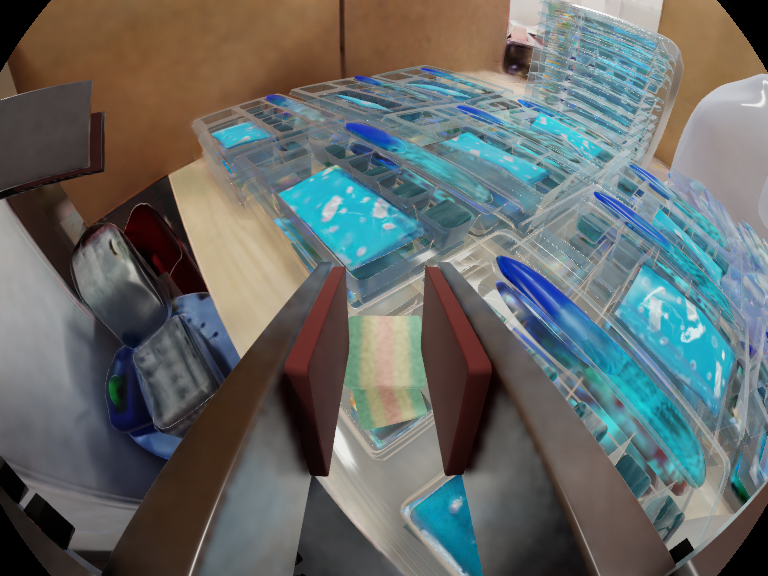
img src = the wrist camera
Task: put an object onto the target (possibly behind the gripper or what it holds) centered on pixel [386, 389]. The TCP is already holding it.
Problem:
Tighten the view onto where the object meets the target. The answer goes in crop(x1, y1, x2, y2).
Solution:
crop(310, 300, 470, 460)
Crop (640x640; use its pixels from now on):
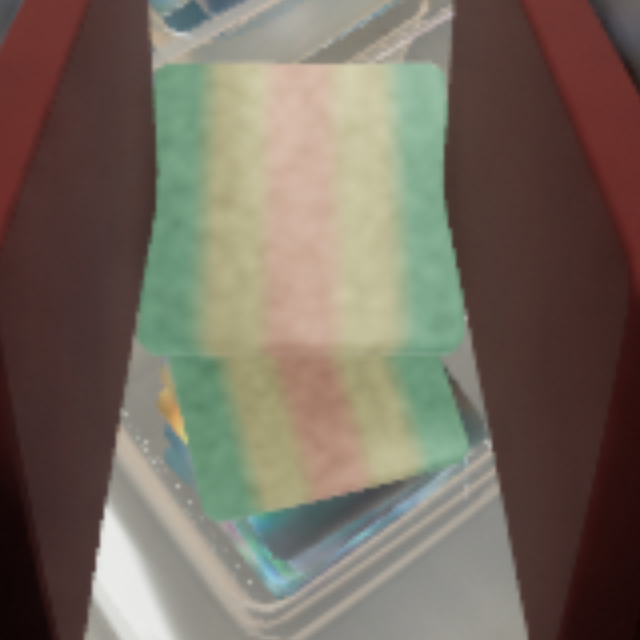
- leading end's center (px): (300, 212)
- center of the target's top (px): (305, 359)
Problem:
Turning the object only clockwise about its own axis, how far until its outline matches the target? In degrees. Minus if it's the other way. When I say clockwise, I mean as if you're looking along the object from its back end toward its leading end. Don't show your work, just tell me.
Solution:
-14
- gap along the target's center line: 16.0 mm
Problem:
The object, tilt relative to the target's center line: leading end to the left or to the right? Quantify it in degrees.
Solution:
0°
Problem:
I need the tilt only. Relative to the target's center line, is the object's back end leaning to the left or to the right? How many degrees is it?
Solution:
0°
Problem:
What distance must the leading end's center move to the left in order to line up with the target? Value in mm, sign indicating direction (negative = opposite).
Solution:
-0.7
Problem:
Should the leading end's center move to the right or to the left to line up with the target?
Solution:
right
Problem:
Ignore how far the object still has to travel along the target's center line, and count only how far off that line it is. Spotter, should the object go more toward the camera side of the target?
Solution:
Yes
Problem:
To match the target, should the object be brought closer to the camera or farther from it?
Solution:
Closer
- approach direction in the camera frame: [0.00, 0.63, 0.78]
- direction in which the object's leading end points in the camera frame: [-0.01, 0.63, 0.77]
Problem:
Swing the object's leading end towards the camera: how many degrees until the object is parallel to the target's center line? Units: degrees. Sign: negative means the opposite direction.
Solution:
0
